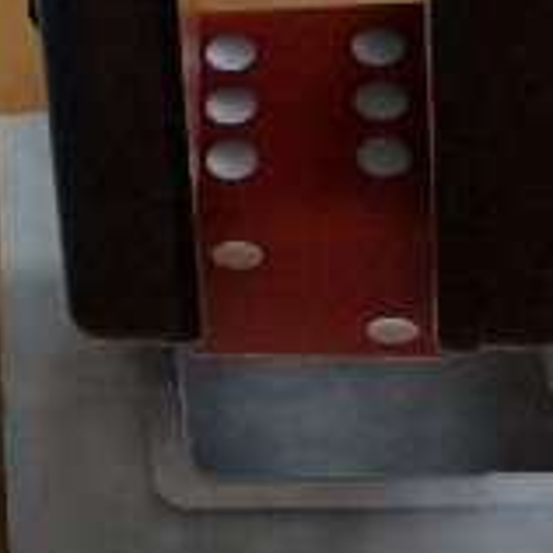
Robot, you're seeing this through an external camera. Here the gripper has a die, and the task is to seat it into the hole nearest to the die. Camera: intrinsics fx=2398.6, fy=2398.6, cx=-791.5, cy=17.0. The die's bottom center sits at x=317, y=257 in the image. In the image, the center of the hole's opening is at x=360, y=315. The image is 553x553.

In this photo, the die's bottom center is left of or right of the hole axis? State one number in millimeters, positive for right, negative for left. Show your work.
Bottom at x=317, y=257, hole at x=360, y=315
Gap along the axis ≈ 3.5 mm
Pushed straight in, it lands at x=318, y=286
Its miss has a component of 42.1 px left
Scale that way ≈ 18.1 px/mm
Offset = 42.1 / 18.1 = 2.3 mm
So: -2.3
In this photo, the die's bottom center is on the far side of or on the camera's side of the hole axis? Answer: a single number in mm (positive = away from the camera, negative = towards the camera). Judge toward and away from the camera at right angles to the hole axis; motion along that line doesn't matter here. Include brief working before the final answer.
Bottom at x=317, y=257, hole at x=360, y=315
Gap along the axis ≈ 3.5 mm
Pushed straight in, it lands at x=318, y=286
Its miss has a component of 27.9 px away from the camera
Scale that way ≈ 14.25 px/mm
Offset = 27.9 / 14.25 = 2.0 mm
So: +2.0
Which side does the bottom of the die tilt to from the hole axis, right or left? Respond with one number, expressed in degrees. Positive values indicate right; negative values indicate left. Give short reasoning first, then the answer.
Bottom at x=317, y=257
10 mm back along its center line: x=309, y=159
If it were straight, that would be at x=316, y=167
The difference has a component of 6.9 px left
At about 19.13 px/mm, that's 6.9 / 19.13 = 0.4 mm
Its back end leans asin(0.4 / 10) = 2° that way, so its bottom points right
So: +2
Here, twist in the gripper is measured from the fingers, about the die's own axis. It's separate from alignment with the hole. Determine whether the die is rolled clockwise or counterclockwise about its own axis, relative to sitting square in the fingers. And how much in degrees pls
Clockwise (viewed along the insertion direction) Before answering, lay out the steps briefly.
Across its bottom, its midline runs from x=181, y=257 to x=460, y=256
Square in the fingers, that would run from x=181, y=255 to x=460, y=258
So it's rolled about 1° counterclockwise
So: counterclockwise, 1°
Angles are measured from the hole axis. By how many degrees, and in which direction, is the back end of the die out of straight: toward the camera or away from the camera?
3°, away from the camera
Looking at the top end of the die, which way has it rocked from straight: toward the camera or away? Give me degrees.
Away from the camera, 3°
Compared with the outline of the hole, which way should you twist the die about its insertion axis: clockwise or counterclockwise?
Twist it counterclockwise.
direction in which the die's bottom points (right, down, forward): [0.36, 0.63, 0.69]
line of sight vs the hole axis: 30°
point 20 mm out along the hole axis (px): x=362, y=133
